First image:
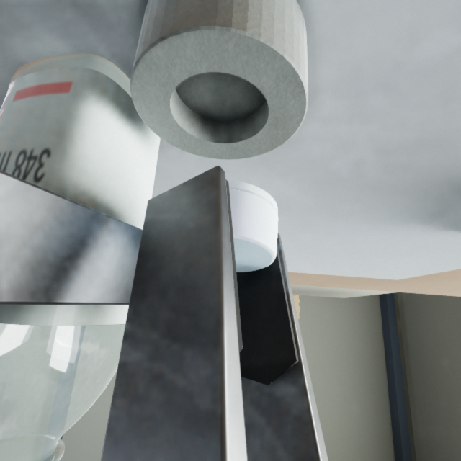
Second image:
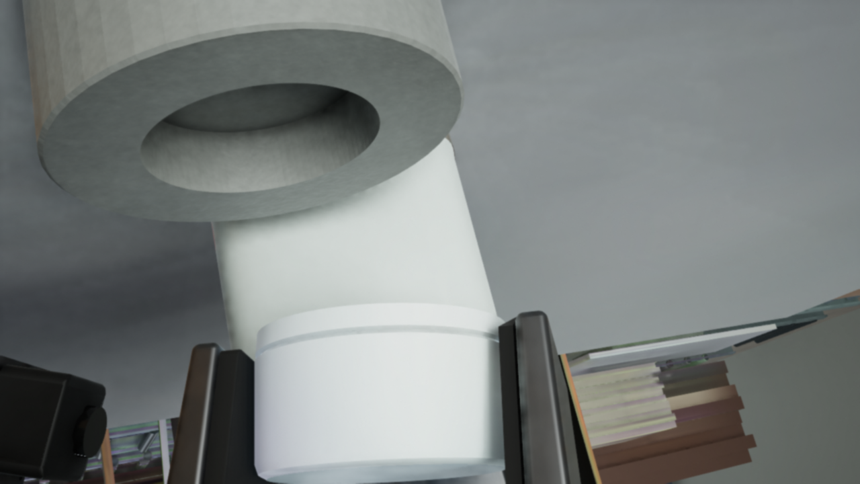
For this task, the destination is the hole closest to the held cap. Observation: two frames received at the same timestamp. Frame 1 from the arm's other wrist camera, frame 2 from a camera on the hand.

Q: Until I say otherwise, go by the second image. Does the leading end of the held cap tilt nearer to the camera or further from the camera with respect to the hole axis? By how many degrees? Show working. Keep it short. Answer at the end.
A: If it were straight, the held cap would be seen about 78° from end-on
It's seen about 77° from end-on
Its back end leans 78 - 77 = 1° nearer to the camera, so its leading end points further from the camera
=> 1° further
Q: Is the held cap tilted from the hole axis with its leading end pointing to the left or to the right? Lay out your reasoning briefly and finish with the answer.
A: Leading end at [382, 334]
20 mm back along its center line: [387, 471]
If it were straight, that would be at [411, 468]
The difference has a component of 24.4 px to the left
At about 6.99 px/mm, that's 24.4 / 6.99 = 3.5 mm
Its back end leans asin(3.5 / 20) = 10° that way, so its leading end points to the right
=> Right
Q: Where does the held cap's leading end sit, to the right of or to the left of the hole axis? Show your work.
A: Leading end at [382, 334], hole at [263, 143]
Gap along the axis ≈ 36.1 mm
Pushed straight in, it lands at [336, 121]
Its miss has a component of 76.0 px to the right
Scale that way ≈ 6.16 px/mm
Offset = 76.0 / 6.16 = 12.3 mm
=> Right
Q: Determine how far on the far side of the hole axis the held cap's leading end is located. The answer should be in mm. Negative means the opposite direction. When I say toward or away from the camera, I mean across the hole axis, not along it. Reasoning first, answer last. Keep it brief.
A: The second image: leading end at [382, 334], hole at [263, 143]
The first image: leading end at [230, 208], hole at [219, 113]
Let g be the gap along the axis, d the offset away from the second image's camera, and s the offset to the right in the second image
s ≈ 12.3 mm
In the second image it looks 30.9 mm out along the axis: 0.9 g + 0.43 d - 0.02 s = 30.9
In the first image it looks 7.7 mm across the axis (right is positive): -0.93 d + 0.37 s = 7.7
Solving: g = 36.2 mm, d = -3.4 mm
=> -3.4
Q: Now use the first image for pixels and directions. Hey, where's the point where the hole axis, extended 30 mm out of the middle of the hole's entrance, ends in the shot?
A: [213, 181]
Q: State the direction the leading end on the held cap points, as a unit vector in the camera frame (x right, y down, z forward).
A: [0.10, -0.89, 0.45]
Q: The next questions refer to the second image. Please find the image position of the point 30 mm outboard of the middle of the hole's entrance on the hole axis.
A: [296, 318]
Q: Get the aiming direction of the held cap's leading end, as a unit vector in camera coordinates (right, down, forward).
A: [-0.05, -0.95, 0.32]
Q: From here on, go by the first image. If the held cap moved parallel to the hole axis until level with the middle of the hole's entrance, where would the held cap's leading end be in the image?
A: [235, 132]
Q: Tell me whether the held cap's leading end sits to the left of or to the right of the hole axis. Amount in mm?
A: 7.3 mm right
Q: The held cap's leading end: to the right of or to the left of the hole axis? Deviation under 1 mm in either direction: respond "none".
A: Right
